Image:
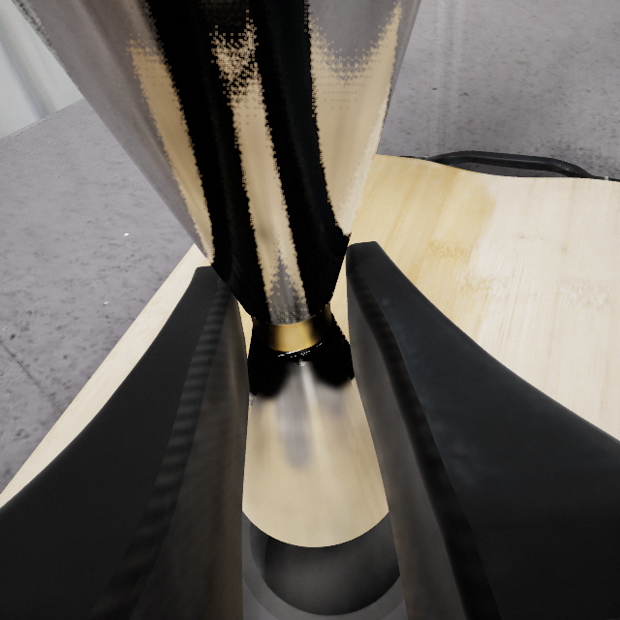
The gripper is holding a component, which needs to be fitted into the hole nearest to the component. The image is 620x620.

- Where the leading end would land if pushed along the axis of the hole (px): [327, 502]
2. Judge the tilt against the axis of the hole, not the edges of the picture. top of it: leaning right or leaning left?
right
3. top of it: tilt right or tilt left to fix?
left
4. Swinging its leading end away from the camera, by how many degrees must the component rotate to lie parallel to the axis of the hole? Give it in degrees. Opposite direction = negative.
1
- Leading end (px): [317, 458]
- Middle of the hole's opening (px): [329, 525]
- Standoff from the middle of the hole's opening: 25.7 mm
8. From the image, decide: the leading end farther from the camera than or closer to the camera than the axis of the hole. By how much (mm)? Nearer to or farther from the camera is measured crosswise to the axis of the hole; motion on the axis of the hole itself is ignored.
Farther, 6.1 mm
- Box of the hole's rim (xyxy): [250, 451, 411, 615]
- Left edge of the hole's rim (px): [250, 546]
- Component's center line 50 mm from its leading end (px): [291, 314]
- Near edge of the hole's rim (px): [351, 612]
